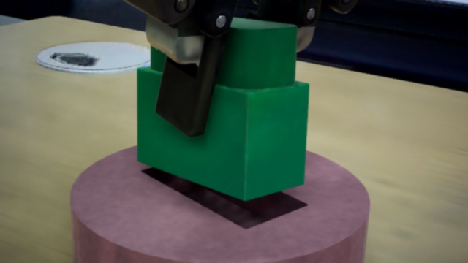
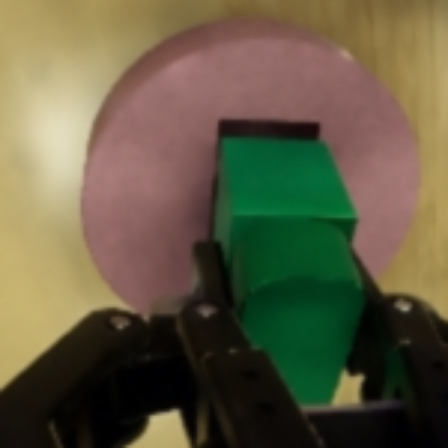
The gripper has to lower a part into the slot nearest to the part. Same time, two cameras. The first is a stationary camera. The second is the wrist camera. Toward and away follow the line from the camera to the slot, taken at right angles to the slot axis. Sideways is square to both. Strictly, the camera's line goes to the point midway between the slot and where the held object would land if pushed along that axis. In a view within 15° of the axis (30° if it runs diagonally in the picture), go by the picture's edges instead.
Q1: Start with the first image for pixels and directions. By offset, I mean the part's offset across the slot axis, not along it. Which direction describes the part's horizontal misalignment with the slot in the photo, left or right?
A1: Left
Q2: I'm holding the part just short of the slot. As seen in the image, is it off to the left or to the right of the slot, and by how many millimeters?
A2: To the left, 1.6 mm
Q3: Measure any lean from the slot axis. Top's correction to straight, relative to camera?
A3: 6° toward the camera.
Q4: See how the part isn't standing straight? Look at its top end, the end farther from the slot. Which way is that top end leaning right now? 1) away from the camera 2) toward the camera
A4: 1
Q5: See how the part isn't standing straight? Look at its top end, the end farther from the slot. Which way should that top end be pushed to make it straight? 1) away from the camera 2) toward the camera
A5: 2
